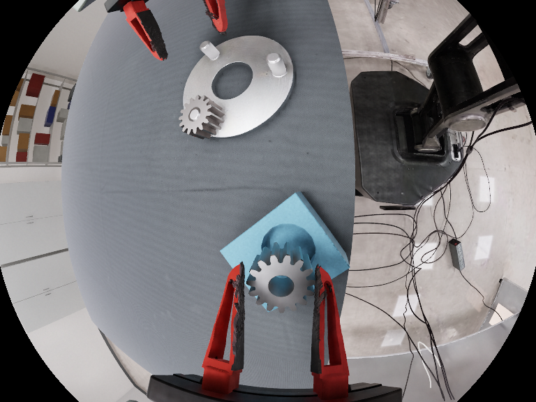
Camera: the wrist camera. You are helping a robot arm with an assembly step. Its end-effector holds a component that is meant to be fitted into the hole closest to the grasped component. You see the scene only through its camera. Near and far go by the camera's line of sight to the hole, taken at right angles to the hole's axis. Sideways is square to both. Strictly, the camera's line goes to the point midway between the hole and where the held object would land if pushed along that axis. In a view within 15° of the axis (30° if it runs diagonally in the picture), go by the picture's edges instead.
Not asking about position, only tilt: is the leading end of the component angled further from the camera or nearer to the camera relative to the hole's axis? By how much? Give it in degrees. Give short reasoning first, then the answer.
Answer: Leading end at (282,268)
20 mm back along its center line: (281,282)
If it were straight, that would be at (275,281)
The difference has a component of 2.0 px nearer to the camera
At about 1.34 px/mm, that's 2.0 / 1.34 = 1.5 mm
Its back end leans asin(1.5 / 20) = 4° that way, so its leading end points further from the camera
Answer: further, 4°

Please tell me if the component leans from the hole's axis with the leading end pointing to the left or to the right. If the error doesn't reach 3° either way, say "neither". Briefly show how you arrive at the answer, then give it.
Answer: Leading end at (282,268)
20 mm back along its center line: (281,282)
If it were straight, that would be at (275,281)
The difference has a component of 5.2 px to the right
At about 1.58 px/mm, that's 5.2 / 1.58 = 3.3 mm
Its back end leans asin(3.3 / 20) = 9° that way, so its leading end points to the left
Answer: left

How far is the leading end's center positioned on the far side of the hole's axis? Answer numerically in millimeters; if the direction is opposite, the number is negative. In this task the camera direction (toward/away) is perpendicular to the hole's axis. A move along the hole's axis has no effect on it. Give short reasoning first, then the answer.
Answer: Leading end at (282,268), hole at (287,250)
Gap along the axis ≈ 17.5 mm
Pushed straight in, it lands at (286,260)
Its miss has a component of 8.9 px further from the camera
Scale that way ≈ 1.14 px/mm
Offset = 8.9 / 1.14 = 7.8 mm
Answer: 7.8

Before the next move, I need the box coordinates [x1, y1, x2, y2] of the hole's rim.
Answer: [261, 223, 315, 274]

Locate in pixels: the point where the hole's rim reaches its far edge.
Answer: (276,272)

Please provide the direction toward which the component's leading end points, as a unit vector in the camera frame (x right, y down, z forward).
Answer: [0.10, -0.08, 0.99]

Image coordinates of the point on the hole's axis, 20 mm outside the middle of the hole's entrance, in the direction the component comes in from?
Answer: (282,259)

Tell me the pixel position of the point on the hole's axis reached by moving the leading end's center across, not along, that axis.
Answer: (283,258)
